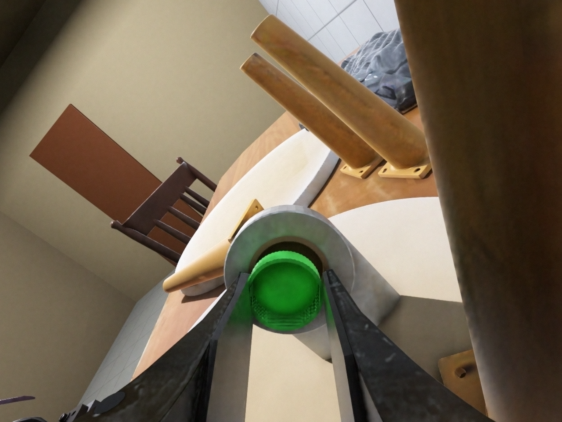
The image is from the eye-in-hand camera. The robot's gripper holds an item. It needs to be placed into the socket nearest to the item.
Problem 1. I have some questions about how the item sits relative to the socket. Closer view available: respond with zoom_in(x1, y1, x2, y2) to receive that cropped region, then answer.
zoom_in(210, 220, 340, 350)
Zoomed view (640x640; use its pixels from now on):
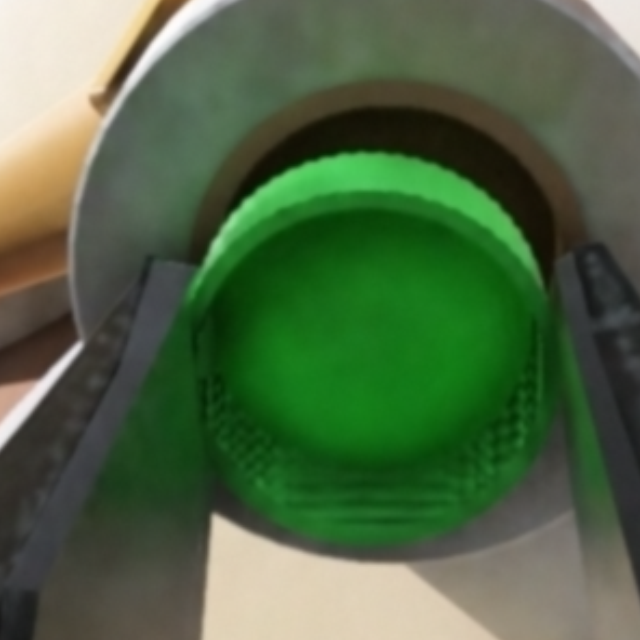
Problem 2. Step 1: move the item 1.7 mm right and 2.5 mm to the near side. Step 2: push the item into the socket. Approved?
Yes. It's already straight, so go ahead.
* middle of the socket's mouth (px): [388, 274]
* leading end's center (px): [370, 312]
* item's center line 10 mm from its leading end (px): [369, 362]
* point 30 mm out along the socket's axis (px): [390, 429]
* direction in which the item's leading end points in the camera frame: [0.02, -0.20, 0.98]
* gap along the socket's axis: 3.3 mm
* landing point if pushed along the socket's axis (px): [370, 298]
